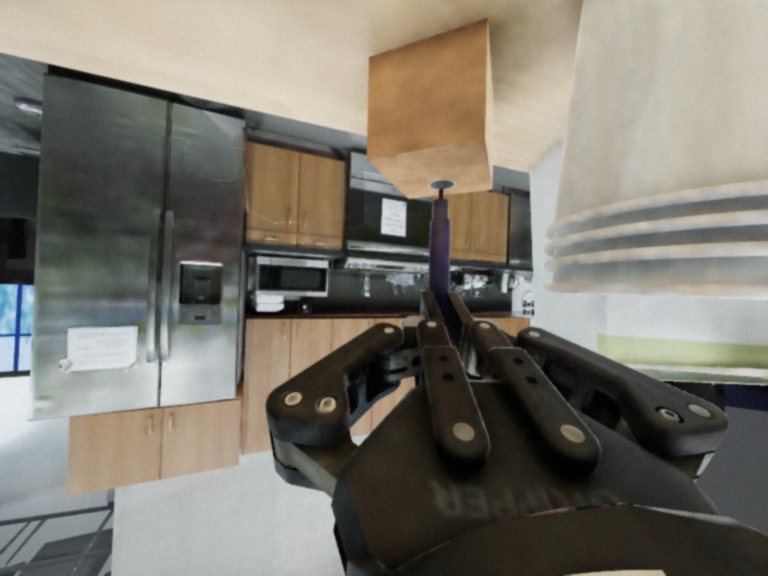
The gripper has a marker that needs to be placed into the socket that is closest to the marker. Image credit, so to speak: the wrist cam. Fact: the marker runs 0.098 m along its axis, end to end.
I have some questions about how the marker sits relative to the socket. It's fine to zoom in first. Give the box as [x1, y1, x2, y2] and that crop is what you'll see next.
[380, 150, 490, 260]
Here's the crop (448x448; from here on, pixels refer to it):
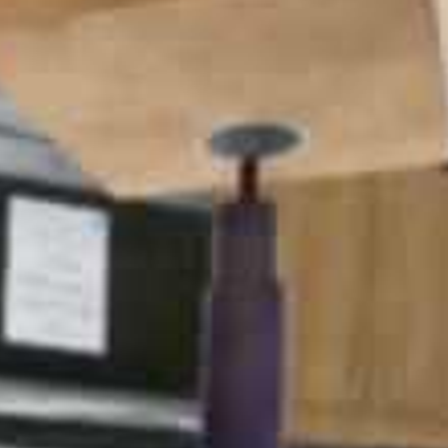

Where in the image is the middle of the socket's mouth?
(252, 142)

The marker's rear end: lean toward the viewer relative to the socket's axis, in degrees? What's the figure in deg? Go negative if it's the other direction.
1

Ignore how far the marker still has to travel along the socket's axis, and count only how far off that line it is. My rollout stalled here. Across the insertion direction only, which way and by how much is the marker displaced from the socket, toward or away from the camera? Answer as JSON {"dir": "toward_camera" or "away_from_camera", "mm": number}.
{"dir": "toward_camera", "mm": 3.3}

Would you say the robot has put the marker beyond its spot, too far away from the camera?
No

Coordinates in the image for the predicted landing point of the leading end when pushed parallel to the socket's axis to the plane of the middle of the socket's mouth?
(249, 134)

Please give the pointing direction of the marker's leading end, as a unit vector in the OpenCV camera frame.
[0.03, -1.00, 0.02]

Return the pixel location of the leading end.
(248, 156)

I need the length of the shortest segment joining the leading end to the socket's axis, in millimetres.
3.3
